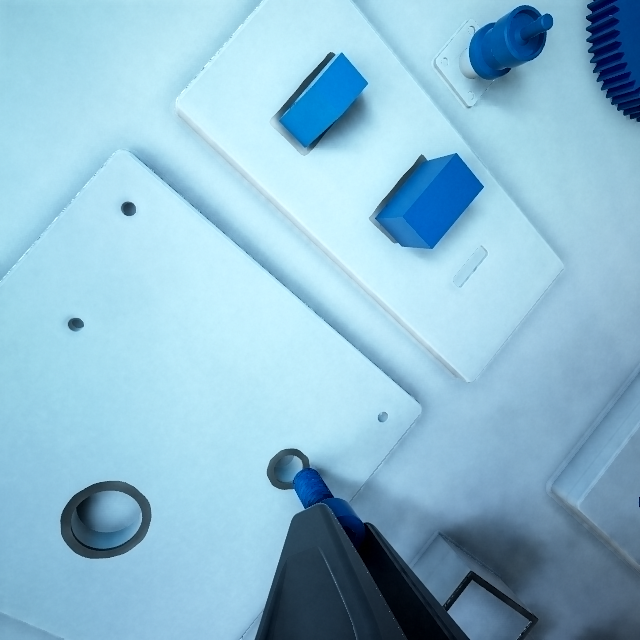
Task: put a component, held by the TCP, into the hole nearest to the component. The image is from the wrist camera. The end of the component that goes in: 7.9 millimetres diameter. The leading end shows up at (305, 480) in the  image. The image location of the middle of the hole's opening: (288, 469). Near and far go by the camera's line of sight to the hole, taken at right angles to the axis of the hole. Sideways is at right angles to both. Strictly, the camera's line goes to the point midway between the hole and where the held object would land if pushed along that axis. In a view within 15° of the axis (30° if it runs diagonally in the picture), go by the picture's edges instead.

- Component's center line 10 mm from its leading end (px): (316, 498)
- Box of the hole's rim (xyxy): [273, 455, 303, 483]
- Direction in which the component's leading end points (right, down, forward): [-0.32, -0.17, 0.93]
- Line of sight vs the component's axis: 33 deg
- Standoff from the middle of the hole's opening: 4.8 mm
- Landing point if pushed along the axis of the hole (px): (301, 471)
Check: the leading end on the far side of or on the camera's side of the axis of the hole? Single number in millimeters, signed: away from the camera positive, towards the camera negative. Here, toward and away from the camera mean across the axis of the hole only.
2.8
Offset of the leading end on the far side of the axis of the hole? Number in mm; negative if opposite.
2.8
